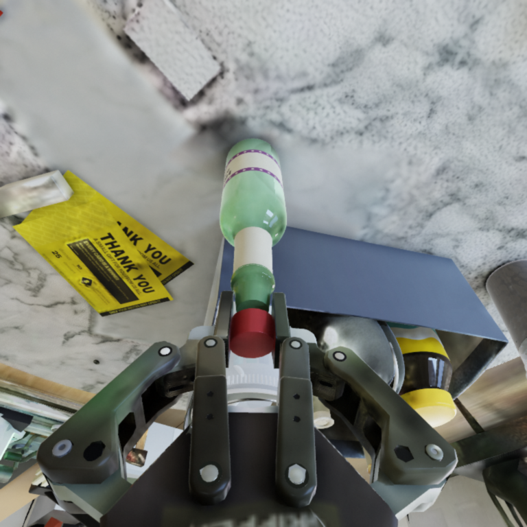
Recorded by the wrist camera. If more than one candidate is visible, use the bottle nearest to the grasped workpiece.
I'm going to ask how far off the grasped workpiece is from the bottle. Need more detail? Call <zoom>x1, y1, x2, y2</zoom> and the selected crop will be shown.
<zoom>200, 280, 300, 380</zoom>
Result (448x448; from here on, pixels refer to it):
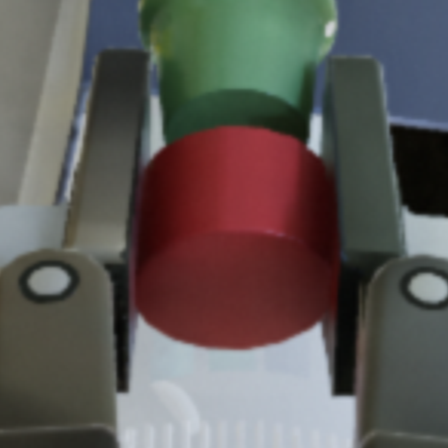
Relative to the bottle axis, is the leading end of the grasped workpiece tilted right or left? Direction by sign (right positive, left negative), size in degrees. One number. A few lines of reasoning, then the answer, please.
Leading end at (235, 188)
10 mm back along its center line: (234, 259)
If it were straight, that would be at (235, 259)
The difference has a component of 0.6 px left
At about 8.83 px/mm, that's 0.6 / 8.83 = 0.1 mm
Its tail end leans asin(0.1 / 10) = 1° that way, so its leading end points right
So: 1
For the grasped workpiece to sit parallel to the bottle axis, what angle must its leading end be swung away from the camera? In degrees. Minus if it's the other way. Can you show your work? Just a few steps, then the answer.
If it were straight, the grasped workpiece would be seen about 52° from end-on
It's seen about 52° from end-on
Its tail end leans 52 - 52 = 0°
So: 0
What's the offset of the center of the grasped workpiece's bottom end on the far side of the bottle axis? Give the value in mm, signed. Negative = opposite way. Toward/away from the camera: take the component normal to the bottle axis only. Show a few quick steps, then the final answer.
Leading end at (235, 188), bottle at (236, 137)
Gap along the axis ≈ 6.2 mm
Pushed straight on, it lands at (235, 148)
Its miss has a component of 10.6 px away from the camera
Scale that way ≈ 5.35 px/mm
Offset = 10.6 / 5.35 = 2.0 mm
So: 2.0
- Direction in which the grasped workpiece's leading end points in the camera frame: [-0.02, -0.68, 0.74]
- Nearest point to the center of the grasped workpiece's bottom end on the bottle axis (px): (236, 178)
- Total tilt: 0°
